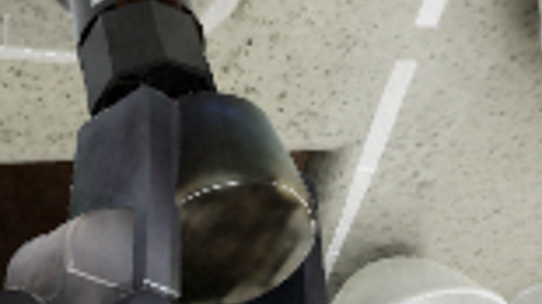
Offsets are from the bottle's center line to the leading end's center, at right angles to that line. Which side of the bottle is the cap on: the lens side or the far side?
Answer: the far side
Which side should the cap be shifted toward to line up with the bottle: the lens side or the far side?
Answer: the lens side
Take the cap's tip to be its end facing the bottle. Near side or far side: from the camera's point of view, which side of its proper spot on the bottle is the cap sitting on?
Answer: Far side
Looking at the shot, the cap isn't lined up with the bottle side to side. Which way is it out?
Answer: Right
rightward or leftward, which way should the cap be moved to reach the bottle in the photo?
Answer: leftward
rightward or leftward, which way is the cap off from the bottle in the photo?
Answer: rightward
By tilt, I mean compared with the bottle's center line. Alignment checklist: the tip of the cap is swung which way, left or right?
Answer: left
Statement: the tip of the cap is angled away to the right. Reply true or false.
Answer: false
